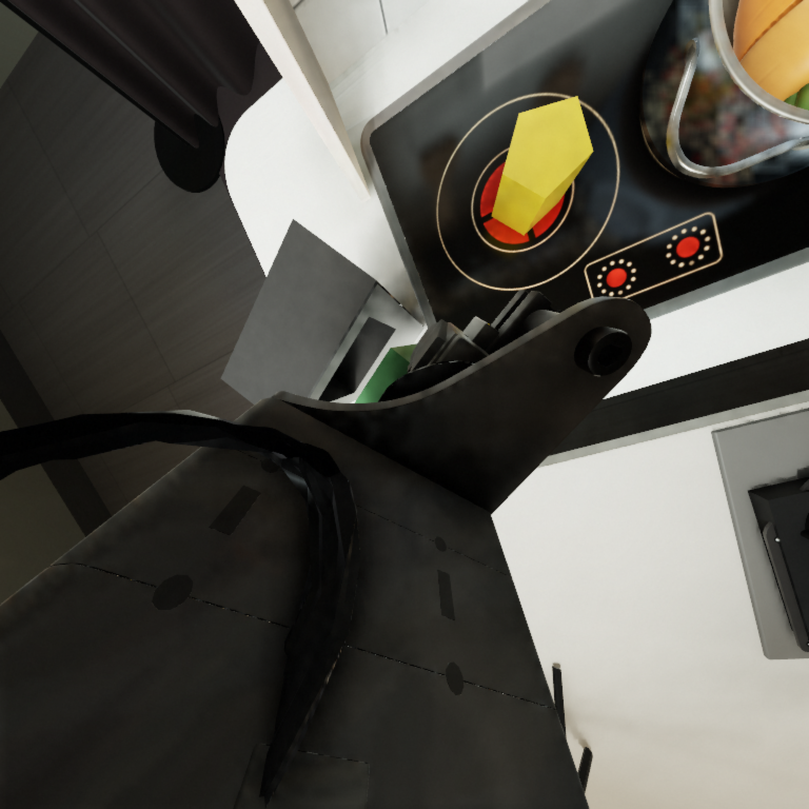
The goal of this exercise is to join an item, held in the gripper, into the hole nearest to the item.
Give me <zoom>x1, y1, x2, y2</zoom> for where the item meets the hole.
<zoom>260, 210, 490, 440</zoom>
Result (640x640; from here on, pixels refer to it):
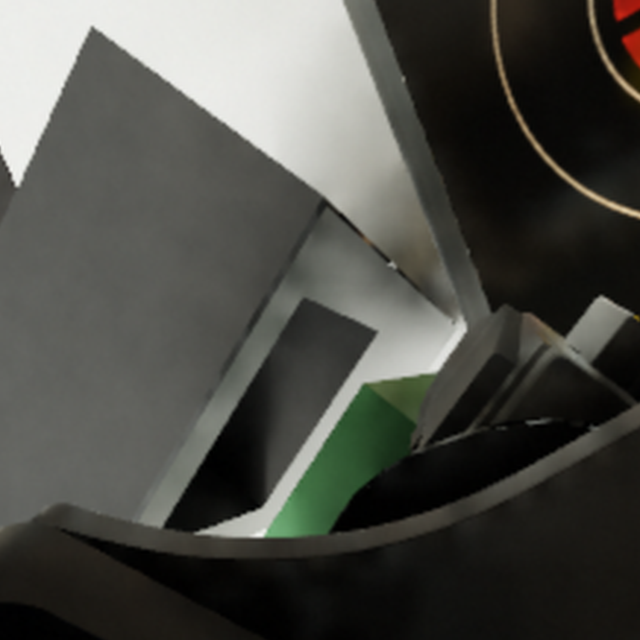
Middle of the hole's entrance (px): (278, 427)
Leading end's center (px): (339, 476)
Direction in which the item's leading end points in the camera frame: [-0.78, -0.63, 0.06]
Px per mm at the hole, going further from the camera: 1.8
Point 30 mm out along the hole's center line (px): (428, 540)
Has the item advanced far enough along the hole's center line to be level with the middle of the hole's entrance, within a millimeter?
No
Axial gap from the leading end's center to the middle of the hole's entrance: 13.2 mm
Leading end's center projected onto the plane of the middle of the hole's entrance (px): (270, 425)
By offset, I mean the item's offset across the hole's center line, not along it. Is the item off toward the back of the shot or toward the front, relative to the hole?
Toward the front
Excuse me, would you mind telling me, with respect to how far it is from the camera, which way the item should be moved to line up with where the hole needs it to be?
Farther from the camera
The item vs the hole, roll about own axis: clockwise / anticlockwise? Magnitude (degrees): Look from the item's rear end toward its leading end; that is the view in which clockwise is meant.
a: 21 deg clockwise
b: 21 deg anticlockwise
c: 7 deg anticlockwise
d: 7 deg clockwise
c
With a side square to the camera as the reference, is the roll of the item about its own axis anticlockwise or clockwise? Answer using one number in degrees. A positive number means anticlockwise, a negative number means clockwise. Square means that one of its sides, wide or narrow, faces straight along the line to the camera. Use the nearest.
22
